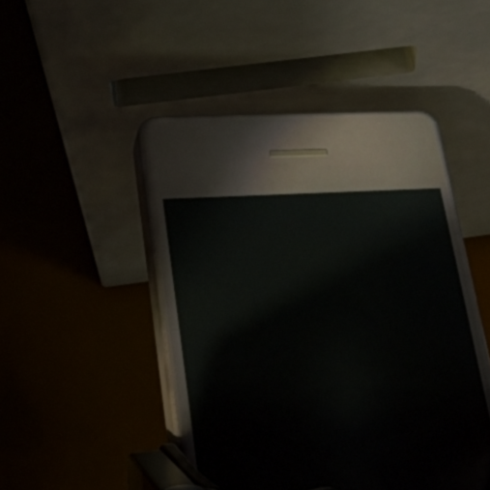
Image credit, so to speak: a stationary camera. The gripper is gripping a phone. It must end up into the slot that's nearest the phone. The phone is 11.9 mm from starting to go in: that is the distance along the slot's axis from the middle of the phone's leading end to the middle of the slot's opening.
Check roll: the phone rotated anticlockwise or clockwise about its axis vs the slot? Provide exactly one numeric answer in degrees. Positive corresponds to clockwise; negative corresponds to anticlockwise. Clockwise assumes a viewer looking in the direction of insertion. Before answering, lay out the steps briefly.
Across its leading end, its midline runs from x=139, y=123 to x=426, y=119
Matched to the slot, that would run from x=138, y=140 to x=432, y=102
So it's rolled about 13° clockwise
=> 13

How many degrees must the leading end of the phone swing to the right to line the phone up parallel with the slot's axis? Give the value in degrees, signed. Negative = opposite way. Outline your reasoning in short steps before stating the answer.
Leading end at x=287, y=121
50 mm back along its center line: x=335, y=392
If it were straight, that would be at x=332, y=393
The difference has a component of 3.1 px to the right
At about 6.4 px/mm, that's 3.1 / 6.4 = 0.5 mm
Its rear end leans asin(0.5 / 50) = 1° that way, so its leading end points to the left
=> 1

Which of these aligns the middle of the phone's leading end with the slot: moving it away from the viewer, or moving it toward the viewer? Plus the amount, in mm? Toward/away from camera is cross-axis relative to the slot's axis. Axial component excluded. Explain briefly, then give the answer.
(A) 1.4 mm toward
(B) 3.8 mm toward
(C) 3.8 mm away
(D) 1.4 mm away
Leading end at x=287, y=121, slot at x=266, y=76
Gap along the axis ≈ 11.9 mm
Pushed straight in, it lands at x=278, y=62
Its miss has a component of 11.4 px toward the viewer
Scale that way ≈ 3.02 px/mm
Offset = 11.4 / 3.02 = 3.8 mm
=> C

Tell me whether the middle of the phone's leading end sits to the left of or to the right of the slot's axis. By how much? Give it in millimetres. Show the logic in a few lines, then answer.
Leading end at x=287, y=121, slot at x=266, y=76
Gap along the axis ≈ 11.9 mm
Pushed straight in, it lands at x=278, y=62
Its miss has a component of 14.1 px to the right
Scale that way ≈ 5.75 px/mm
Offset = 14.1 / 5.75 = 2.5 mm
=> 2.5 mm right

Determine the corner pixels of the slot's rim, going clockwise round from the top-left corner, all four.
x=108, y=80, x=417, y=44, x=414, y=72, x=114, y=107

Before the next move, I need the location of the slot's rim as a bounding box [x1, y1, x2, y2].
[108, 44, 417, 107]

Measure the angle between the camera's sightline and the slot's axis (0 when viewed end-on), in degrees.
58

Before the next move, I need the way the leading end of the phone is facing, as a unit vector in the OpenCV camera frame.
[-0.21, -0.87, 0.45]
